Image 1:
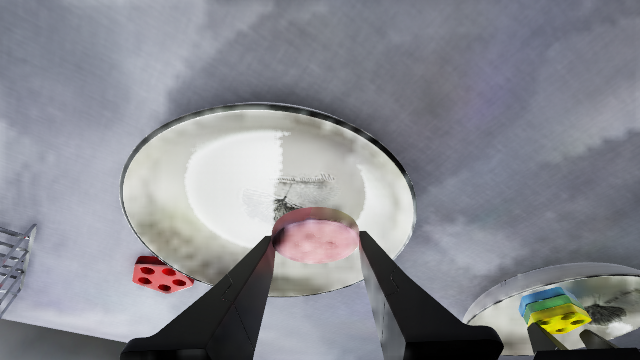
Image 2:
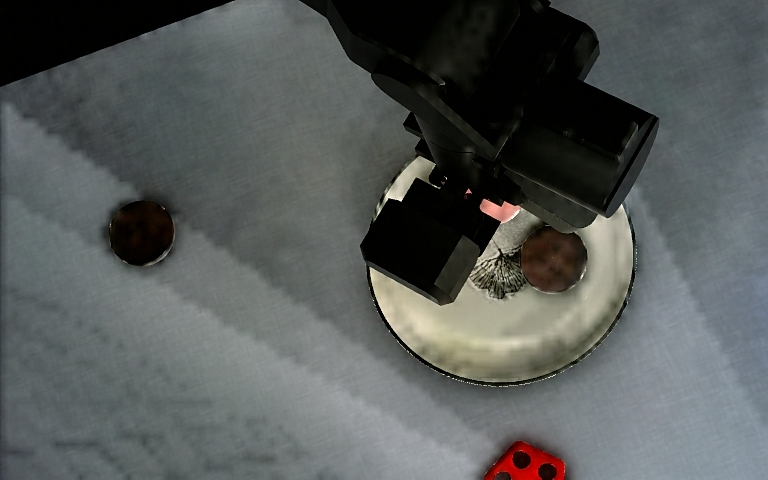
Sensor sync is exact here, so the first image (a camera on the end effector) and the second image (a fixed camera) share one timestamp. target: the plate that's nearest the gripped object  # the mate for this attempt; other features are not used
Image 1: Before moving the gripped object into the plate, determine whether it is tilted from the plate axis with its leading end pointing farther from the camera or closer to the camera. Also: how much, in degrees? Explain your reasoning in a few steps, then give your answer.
If it were straight, the gripped object would be seen about 52° from end-on
It's seen about 58° from end-on
Its tail end leans 58 - 52 = 6° farther from the camera, so its leading end points closer to the camera
Answer: 6 degrees closer

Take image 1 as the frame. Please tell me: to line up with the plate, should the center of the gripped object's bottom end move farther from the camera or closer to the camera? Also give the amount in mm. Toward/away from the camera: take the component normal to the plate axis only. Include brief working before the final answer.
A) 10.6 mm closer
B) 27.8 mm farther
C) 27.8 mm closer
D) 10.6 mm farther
Image 1: leading end at (315, 231), plate at (273, 230)
Image 2: leading end at (490, 191), plate at (499, 253)
Let g be the gap along the axis, d the offset away from image 1's camera, and s the offset to the right in image 1
s ≈ 24.2 mm
In image 1 it looks -1.6 mm out along the axis: 0.79 g + 0.61 d - 0.05 s = -1.6
In image 2 it looks 40.3 mm out along the axis: 0.22 g - 0.63 d + 0.75 s = 40.3
Solving: g = 21.0 mm, d = -27.8 mm
Answer: B
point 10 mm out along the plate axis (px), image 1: (271, 243)
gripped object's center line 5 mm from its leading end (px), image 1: (315, 239)
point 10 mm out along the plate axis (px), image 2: (499, 249)
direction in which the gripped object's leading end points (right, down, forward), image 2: [0.00, 0.17, 0.99]
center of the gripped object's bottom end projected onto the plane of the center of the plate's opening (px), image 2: (490, 199)
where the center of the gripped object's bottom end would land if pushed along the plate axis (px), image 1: (315, 202)

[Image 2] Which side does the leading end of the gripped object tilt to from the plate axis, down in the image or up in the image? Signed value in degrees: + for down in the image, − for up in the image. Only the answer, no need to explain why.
-3
